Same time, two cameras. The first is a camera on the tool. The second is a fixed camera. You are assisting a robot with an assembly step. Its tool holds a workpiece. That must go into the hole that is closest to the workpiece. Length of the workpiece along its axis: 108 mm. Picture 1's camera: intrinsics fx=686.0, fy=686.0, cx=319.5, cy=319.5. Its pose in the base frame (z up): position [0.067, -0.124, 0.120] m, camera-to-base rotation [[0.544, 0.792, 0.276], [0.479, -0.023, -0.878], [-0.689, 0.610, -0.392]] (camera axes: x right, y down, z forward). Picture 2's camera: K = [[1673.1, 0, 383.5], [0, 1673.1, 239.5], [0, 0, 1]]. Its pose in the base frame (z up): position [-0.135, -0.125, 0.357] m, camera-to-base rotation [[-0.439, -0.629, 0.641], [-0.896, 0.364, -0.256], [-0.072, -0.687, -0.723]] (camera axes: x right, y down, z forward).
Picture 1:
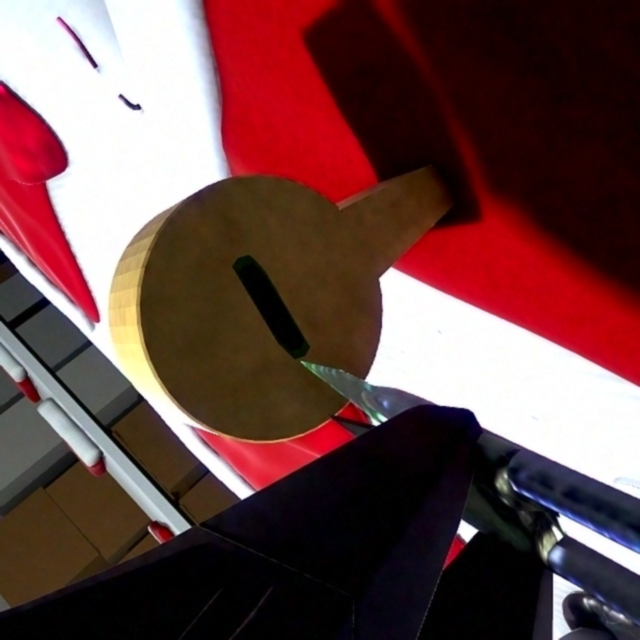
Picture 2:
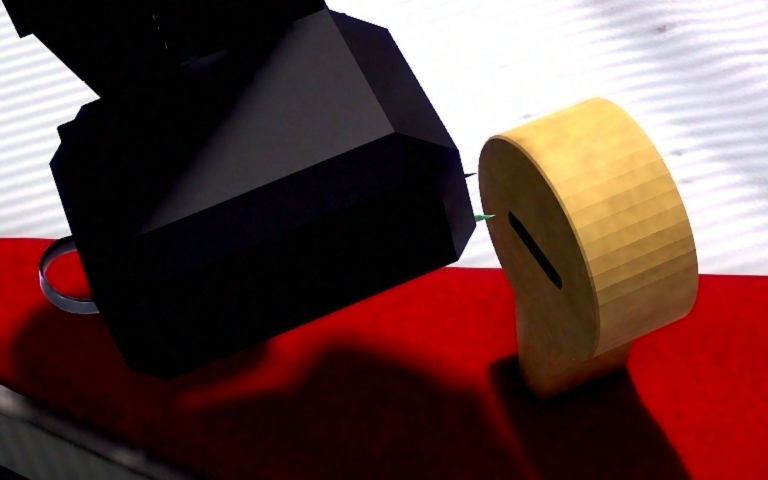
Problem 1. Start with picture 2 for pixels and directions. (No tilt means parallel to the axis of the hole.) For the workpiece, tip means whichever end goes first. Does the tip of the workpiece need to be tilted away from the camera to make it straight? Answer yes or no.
no
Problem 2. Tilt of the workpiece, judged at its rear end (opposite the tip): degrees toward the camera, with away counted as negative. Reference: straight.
2.3°
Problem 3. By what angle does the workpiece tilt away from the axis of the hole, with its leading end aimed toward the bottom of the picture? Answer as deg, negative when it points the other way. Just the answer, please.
10.0
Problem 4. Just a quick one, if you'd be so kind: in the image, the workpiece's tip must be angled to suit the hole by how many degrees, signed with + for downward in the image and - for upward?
-10.0°
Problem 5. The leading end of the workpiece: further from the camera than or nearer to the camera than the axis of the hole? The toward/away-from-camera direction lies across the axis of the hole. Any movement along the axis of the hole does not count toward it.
Further
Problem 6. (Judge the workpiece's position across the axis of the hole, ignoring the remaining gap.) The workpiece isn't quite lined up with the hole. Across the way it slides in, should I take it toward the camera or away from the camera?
toward
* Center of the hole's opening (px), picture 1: (272,308)
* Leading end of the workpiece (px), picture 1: (313,387)
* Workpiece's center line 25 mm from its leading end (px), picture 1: (371,419)
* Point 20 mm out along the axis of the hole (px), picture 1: (317,304)
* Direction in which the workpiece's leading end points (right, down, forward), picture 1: [-0.43, -0.15, 0.89]
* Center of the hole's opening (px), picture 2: (534,249)
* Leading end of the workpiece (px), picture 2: (488,193)
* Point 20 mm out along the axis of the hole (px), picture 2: (459,281)
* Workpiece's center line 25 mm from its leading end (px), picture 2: (390,212)
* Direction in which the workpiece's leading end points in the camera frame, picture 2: [0.94, -0.19, 0.29]
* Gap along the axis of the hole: 2 mm
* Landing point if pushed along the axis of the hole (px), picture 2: (495,190)
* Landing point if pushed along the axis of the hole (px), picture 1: (309,386)
